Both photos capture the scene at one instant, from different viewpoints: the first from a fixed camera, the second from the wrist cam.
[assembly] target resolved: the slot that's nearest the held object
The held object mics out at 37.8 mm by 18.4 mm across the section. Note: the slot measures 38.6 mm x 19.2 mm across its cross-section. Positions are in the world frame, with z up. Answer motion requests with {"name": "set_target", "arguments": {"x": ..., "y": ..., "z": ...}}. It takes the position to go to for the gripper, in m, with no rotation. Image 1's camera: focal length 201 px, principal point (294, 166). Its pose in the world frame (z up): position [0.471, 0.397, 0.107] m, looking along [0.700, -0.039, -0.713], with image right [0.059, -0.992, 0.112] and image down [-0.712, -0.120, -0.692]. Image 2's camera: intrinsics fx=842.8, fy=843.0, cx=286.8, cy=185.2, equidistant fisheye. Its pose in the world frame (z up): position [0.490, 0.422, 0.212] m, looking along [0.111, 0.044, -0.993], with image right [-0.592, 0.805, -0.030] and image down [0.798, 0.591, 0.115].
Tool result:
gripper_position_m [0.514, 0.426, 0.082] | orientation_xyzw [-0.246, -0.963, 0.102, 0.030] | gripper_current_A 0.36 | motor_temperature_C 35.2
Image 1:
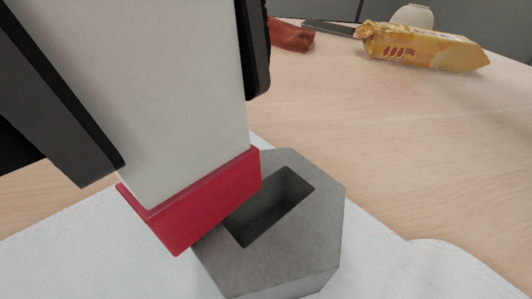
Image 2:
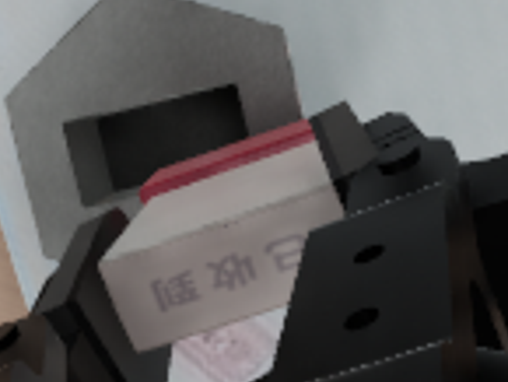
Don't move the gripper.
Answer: {"name": "set_target", "arguments": {"x": 0.514, "y": 0.426, "z": 0.082}}
